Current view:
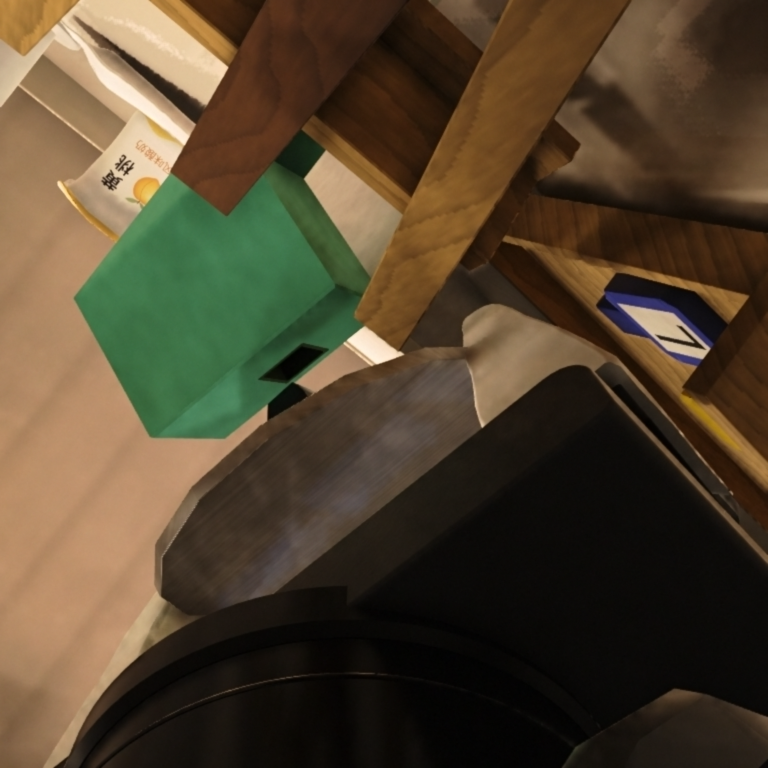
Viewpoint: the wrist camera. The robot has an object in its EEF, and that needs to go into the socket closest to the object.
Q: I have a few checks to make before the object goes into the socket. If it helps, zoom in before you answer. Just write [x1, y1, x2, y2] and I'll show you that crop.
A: [160, 300, 430, 570]
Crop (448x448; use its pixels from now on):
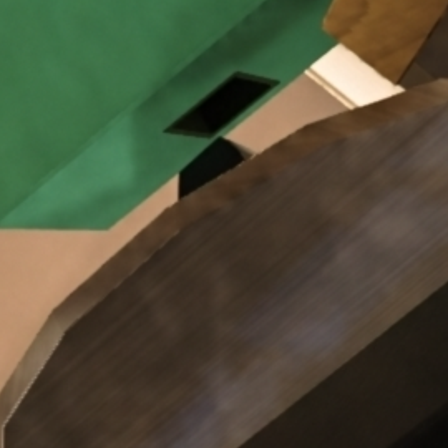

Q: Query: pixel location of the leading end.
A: [213, 159]

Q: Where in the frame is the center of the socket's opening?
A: [223, 106]

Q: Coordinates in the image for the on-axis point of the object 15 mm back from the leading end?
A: [272, 254]

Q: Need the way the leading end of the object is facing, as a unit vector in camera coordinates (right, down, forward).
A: [-0.51, -0.73, 0.45]

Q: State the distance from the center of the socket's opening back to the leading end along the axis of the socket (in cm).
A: 0.66

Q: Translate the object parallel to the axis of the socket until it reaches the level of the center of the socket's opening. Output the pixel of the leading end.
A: [186, 116]

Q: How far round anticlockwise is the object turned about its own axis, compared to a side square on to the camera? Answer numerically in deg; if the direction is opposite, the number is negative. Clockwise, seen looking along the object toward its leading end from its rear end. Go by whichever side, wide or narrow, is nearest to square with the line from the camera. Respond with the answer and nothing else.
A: 20.1

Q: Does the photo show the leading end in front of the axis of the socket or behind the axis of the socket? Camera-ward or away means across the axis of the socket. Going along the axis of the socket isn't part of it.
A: in front

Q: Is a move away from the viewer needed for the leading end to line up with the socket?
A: yes

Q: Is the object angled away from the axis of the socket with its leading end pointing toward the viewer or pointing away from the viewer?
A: away

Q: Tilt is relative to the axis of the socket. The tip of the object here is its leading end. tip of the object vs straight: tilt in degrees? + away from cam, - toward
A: +10.7°
